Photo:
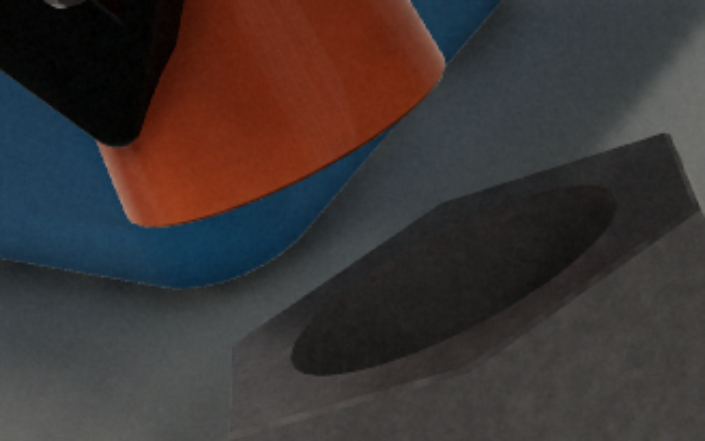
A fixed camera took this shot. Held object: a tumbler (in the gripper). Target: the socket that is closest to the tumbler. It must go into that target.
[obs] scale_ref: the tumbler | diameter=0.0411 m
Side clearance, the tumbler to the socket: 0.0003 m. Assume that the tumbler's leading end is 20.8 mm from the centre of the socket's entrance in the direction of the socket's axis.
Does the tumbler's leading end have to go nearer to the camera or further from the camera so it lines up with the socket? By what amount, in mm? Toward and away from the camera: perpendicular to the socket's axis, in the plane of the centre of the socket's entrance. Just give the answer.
12.1 mm nearer
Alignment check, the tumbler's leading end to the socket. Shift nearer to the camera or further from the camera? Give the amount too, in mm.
12.1 mm nearer
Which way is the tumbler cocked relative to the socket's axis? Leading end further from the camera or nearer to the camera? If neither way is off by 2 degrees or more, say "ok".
ok
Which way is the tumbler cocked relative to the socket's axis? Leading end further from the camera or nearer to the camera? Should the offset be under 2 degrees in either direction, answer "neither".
neither
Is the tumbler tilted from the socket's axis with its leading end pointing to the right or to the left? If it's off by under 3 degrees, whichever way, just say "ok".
ok
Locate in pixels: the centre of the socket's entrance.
(453, 278)
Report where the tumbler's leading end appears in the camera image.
(286, 139)
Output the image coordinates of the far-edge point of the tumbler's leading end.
(269, 101)
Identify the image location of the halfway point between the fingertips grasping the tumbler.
(176, 19)
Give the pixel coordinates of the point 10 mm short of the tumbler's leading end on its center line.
(248, 63)
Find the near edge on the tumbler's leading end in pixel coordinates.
(305, 180)
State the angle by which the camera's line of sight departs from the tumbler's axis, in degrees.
76
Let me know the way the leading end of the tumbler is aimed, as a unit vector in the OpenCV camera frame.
[0.43, 0.84, 0.32]
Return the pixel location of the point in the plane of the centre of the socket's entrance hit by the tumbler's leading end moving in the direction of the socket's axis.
(367, 292)
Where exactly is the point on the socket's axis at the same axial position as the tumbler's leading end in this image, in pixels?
(371, 120)
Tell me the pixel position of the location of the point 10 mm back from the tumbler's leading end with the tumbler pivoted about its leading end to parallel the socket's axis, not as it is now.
(246, 63)
